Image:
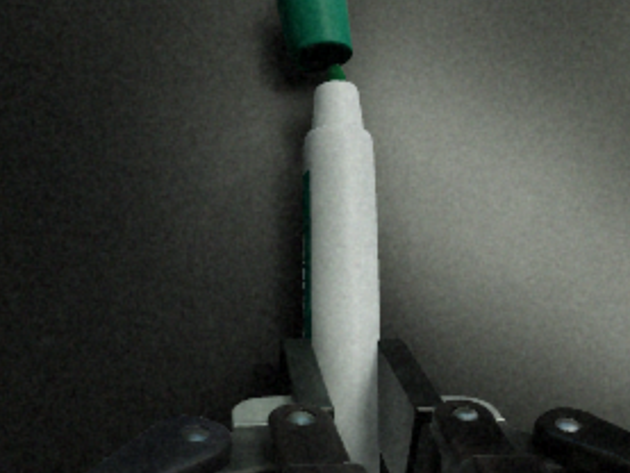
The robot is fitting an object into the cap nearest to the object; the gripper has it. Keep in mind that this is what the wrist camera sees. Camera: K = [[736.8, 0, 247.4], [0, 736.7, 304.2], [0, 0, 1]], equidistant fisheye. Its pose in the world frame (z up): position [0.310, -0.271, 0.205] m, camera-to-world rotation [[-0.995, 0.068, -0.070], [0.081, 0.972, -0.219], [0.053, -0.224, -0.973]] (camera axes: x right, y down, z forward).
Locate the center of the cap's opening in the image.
(321, 57)
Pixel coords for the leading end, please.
(335, 66)
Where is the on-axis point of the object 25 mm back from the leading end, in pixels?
(338, 153)
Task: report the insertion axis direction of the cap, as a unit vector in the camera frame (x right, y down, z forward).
[-0.08, -0.97, 0.21]
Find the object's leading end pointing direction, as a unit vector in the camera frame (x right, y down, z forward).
[0.02, -0.98, 0.20]
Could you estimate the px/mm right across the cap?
3.8
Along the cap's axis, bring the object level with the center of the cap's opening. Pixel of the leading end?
(333, 56)
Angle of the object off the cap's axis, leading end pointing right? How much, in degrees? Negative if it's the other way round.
6
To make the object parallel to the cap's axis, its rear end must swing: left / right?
Right
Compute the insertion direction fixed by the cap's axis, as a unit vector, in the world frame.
[0.00, -1.00, 0.01]
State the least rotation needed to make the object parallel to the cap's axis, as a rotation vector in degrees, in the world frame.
[1, 0, 5]
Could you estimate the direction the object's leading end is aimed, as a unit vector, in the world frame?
[-0.09, -1.00, 0.03]
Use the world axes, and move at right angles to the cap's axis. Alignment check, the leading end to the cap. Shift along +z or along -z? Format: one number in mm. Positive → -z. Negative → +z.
1
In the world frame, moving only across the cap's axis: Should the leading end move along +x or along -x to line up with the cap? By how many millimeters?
+x, 3 mm
